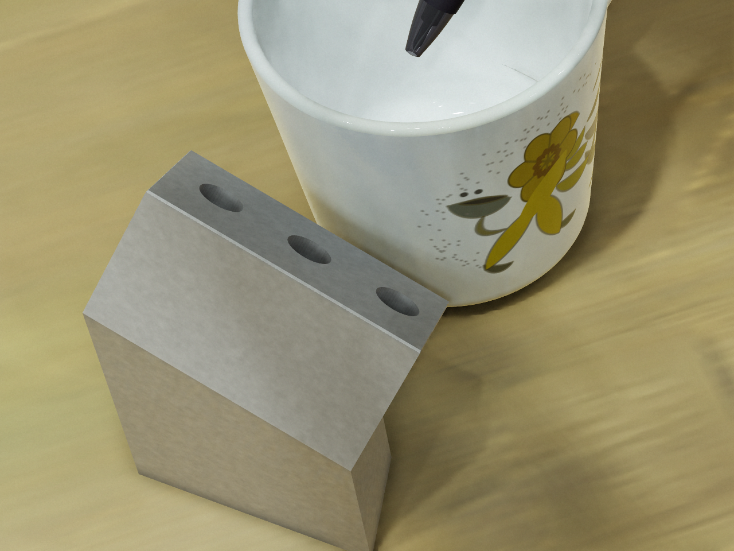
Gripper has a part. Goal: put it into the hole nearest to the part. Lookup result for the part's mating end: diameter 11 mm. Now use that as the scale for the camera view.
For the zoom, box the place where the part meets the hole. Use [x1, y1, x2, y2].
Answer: [230, 0, 580, 350]
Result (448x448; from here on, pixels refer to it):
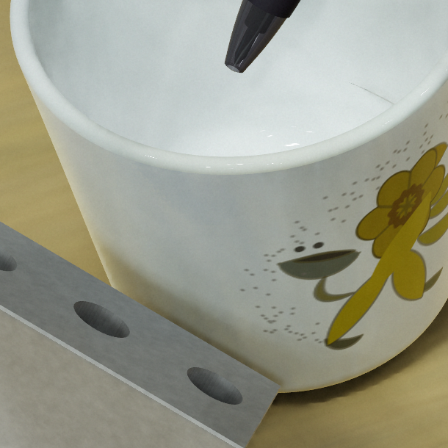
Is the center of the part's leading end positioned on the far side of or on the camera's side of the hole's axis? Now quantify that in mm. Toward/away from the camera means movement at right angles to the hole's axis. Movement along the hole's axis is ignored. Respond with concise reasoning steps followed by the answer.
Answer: Leading end at (233, 68), hole at (101, 319)
Gap along the axis ≈ 55.5 mm
Pushed straight in, it lands at (98, 310)
Its miss has a component of 6.4 px away from the camera
Scale that way ≈ 1.9 px/mm
Offset = 6.4 / 1.9 = 3.4 mm
Answer: far side, 3.4 mm
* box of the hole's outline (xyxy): [73, 301, 129, 337]
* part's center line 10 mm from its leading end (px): (257, 23)
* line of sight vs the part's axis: 73°
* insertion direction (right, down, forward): [-0.46, 0.81, 0.36]
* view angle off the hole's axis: 68°
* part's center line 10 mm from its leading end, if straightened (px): (258, 23)
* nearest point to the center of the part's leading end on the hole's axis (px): (237, 76)
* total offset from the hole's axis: 3.6 mm
